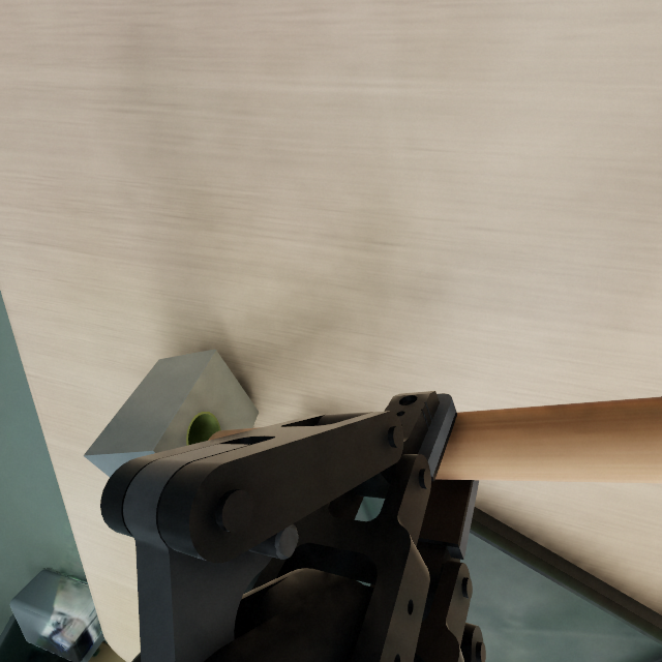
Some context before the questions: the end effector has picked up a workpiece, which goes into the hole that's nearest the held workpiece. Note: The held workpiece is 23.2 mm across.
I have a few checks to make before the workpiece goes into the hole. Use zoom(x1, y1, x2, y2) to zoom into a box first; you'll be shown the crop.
zoom(130, 380, 270, 520)
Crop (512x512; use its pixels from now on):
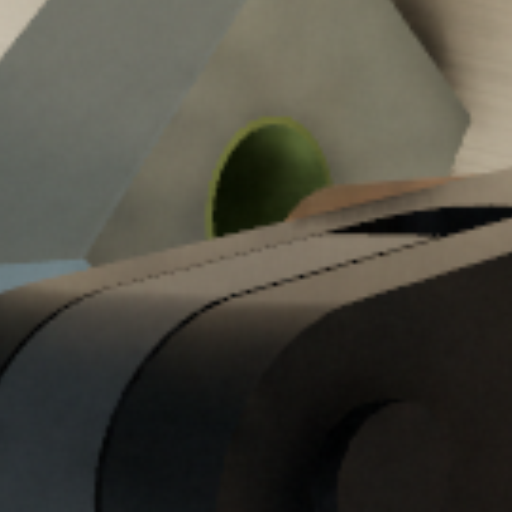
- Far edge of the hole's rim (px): (328, 207)
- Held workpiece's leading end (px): (331, 264)
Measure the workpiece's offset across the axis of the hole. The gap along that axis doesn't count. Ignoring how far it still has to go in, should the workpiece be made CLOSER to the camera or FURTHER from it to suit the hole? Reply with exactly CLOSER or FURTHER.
CLOSER
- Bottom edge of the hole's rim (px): (271, 298)
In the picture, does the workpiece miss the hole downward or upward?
It misses downward in the picture.
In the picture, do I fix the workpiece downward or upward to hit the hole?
Fix it upward in the picture.
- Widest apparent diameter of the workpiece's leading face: 163 px
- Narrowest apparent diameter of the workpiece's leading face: 122 px
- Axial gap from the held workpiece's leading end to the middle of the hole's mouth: 6 mm
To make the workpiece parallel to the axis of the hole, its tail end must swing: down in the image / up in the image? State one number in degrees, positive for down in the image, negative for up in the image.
-1
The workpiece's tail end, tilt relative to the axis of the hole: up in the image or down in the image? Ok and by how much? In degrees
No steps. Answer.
1° down
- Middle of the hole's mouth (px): (273, 209)
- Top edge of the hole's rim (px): (276, 124)
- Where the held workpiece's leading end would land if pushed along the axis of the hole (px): (297, 266)
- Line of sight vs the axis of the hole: 50°
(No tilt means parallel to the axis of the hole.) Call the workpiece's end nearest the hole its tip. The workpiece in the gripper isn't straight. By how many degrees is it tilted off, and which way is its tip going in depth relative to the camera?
12°, tip away from the camera
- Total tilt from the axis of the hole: 12°
